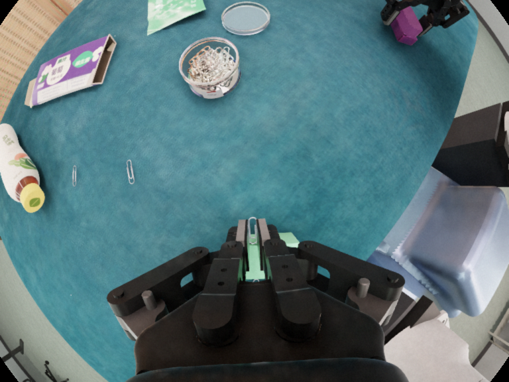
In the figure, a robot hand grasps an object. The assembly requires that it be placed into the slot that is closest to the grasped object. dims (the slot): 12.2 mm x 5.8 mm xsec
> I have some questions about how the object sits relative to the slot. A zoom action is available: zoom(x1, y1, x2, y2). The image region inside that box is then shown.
zoom(210, 190, 310, 290)
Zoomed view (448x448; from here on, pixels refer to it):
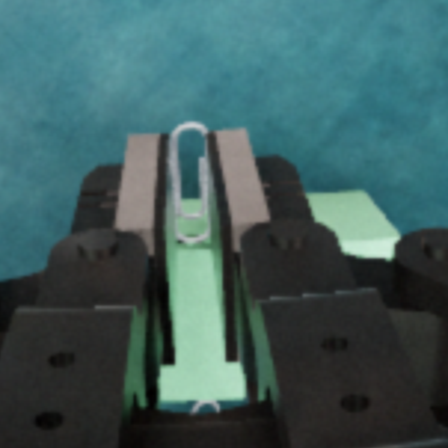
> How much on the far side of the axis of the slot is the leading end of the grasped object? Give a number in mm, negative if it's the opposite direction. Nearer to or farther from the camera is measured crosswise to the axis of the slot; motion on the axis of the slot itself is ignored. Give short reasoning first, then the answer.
Leading end at [193, 241], slot at [202, 239]
Gap along the axis ≈ 1.9 mm
Pushed straight in, it lands at [194, 251]
Its miss has a component of 12.3 px toward the camera
Scale that way ≈ 1.45 px/mm
Offset = 12.3 / 1.45 = 8.5 mm
Answer: -8.5
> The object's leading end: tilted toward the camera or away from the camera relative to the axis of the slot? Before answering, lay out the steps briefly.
If it were straight, the object would be seen about 75° from end-on
It's seen about 43° from end-on
Its tail end leans 75 - 43 = 32° toward the camera, so its leading end points away from the camera
Answer: away
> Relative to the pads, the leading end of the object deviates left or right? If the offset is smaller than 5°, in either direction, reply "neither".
neither
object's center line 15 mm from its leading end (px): [190, 181]
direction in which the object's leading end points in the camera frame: [0.04, 0.84, 0.54]
